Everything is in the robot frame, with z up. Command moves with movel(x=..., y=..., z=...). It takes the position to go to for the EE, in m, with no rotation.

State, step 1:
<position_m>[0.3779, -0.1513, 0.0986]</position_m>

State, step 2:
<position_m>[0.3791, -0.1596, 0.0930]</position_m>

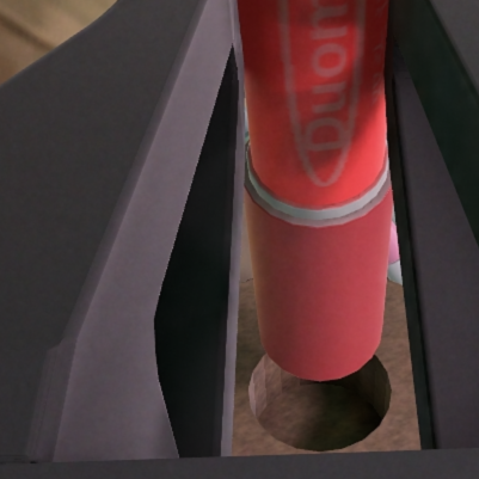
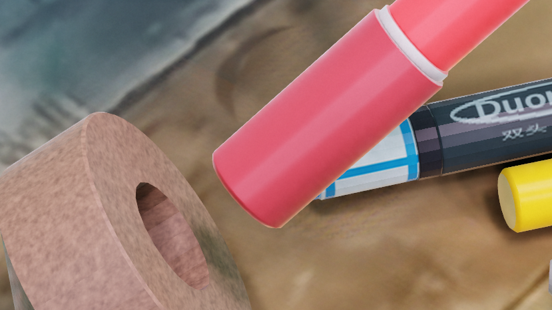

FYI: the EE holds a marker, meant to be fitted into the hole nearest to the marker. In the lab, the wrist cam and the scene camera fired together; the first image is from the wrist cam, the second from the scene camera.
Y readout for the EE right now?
-0.1596 m

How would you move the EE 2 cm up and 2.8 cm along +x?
movel(x=0.4071, y=-0.1596, z=0.1130)
